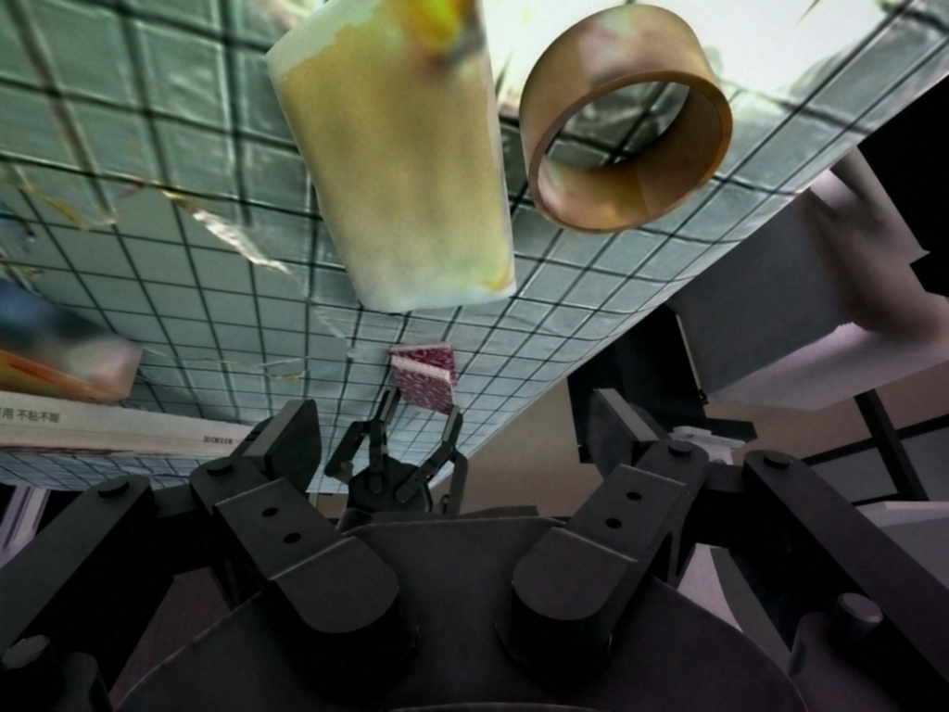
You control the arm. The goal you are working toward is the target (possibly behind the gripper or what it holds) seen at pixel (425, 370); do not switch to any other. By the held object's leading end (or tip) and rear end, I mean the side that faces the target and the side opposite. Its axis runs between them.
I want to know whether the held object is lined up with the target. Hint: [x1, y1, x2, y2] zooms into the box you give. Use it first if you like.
[340, 310, 460, 430]
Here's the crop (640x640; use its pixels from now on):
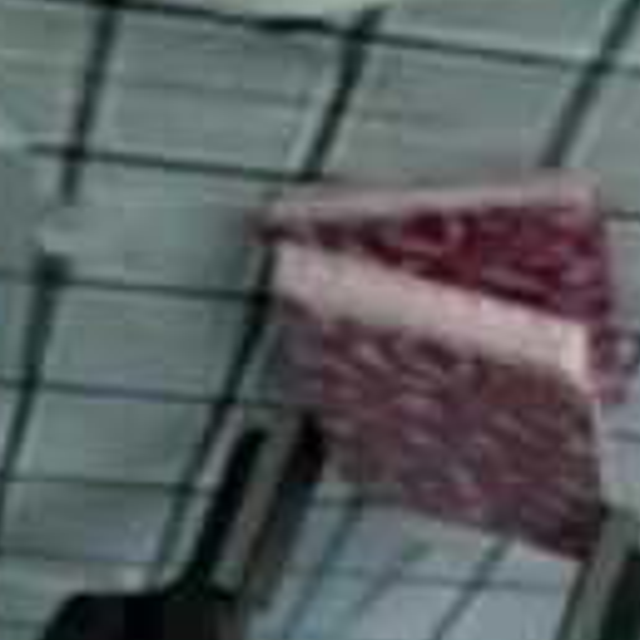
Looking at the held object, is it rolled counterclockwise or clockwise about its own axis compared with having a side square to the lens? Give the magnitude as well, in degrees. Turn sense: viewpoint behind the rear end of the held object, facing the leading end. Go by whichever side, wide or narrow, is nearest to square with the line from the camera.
counterclockwise, 16 degrees
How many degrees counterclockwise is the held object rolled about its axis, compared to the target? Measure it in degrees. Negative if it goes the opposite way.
-2
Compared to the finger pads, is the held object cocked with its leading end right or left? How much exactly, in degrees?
Can't tell exactly from this view: probably between 21 degrees left and 7 degrees right. I'd look again from closer, or from another side.
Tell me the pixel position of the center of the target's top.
(456, 323)
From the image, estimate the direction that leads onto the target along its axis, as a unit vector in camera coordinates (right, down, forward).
[-0.05, -0.88, 0.46]
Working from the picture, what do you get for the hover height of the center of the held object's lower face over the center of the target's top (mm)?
14.1 mm
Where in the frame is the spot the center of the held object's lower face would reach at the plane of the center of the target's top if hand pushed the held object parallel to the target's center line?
(458, 323)
